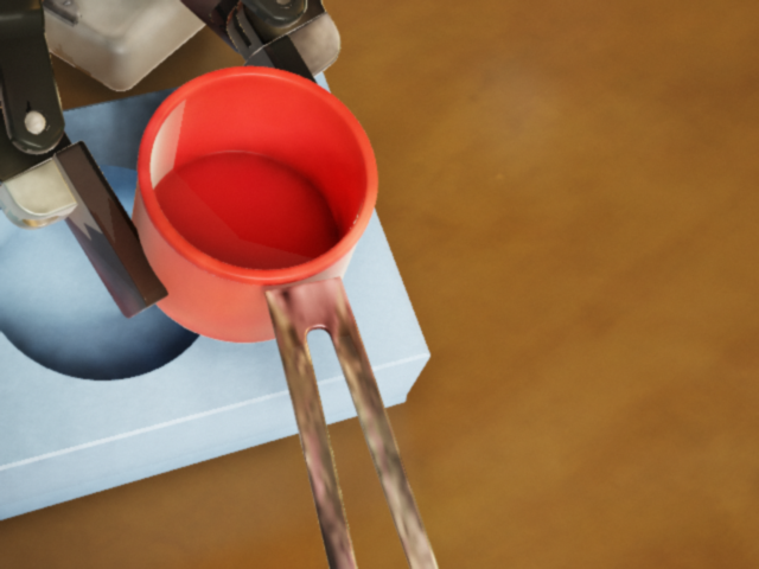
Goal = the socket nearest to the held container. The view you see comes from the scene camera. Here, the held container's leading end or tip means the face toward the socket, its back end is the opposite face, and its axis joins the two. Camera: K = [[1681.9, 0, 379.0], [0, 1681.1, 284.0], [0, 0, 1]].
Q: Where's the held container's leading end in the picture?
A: [239, 243]
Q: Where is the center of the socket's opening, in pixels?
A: [102, 269]
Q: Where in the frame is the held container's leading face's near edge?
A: [220, 342]
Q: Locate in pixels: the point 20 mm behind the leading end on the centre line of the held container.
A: [250, 204]
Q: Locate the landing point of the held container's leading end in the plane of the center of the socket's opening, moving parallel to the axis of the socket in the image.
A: [232, 268]
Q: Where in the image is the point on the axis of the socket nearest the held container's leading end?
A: [105, 244]
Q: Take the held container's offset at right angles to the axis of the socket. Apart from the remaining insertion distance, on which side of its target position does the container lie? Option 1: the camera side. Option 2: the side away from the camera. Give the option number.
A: 2
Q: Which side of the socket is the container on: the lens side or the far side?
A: the far side
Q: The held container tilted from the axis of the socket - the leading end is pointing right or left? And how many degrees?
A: 0°
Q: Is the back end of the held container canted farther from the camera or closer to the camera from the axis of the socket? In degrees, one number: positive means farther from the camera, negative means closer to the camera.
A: -1
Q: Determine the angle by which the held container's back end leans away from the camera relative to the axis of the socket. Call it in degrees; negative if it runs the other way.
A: -1
